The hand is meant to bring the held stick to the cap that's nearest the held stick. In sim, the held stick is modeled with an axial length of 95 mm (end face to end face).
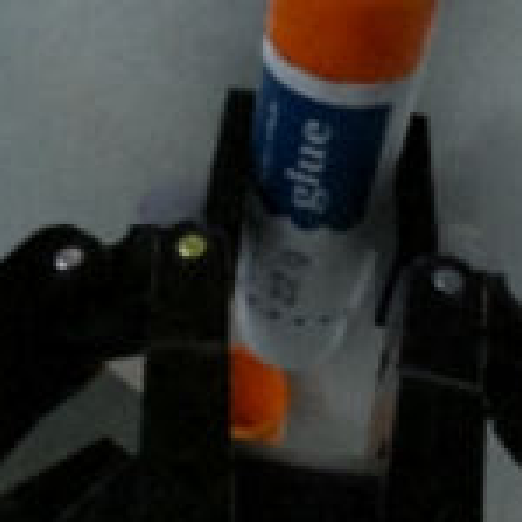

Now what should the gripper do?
Tilt the held stick's tail end 8° away from the camera, pivoting on its leading end. Shift the held stick 10.1 mm left and 3.5 mm away from the camera. Then push it straight in.
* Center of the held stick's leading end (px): (287, 330)
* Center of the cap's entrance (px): (234, 387)
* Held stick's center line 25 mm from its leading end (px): (302, 255)
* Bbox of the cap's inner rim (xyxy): [184, 349, 284, 428]
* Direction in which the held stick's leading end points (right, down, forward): [-0.09, 0.78, 0.62]
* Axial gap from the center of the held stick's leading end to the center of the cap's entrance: 24.9 mm
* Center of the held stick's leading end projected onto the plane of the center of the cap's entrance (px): (273, 406)
